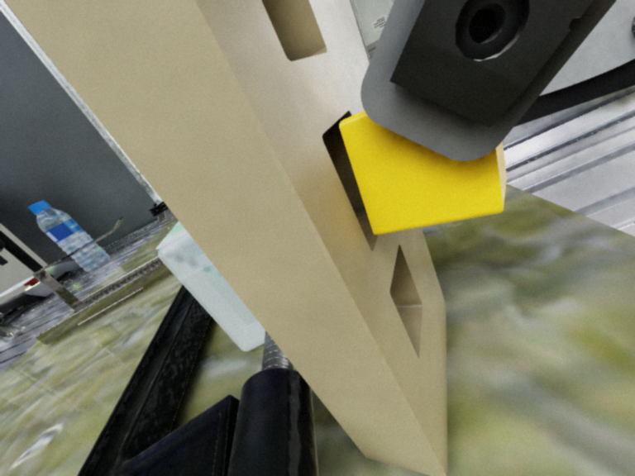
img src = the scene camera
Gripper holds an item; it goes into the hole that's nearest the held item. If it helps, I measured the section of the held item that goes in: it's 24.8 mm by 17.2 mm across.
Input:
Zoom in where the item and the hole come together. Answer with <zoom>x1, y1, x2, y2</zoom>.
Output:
<zoom>270, 40, 530, 300</zoom>
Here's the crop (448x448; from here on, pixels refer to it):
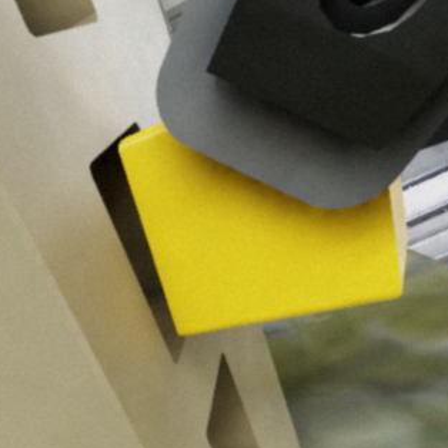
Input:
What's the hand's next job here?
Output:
Twist the item 7.7° counterclockwise, as seen from its back end. Then slide it straight in.
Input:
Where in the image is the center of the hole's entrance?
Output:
[156, 241]
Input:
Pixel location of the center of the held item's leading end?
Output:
[167, 228]
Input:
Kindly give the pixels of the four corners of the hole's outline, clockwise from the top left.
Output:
[87, 165], [136, 120], [200, 290], [176, 368]
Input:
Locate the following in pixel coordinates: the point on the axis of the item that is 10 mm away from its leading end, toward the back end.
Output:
[244, 206]
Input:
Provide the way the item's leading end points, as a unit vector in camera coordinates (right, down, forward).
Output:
[-0.85, 0.15, 0.50]
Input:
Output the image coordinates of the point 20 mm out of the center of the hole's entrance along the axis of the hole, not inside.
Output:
[316, 193]
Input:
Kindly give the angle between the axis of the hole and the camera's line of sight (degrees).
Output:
70.2
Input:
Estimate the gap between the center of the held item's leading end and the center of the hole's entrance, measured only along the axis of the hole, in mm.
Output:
2.4
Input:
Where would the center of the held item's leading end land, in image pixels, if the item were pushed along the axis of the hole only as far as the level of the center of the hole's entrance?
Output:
[150, 233]
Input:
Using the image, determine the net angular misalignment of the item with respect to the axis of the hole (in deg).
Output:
1.8
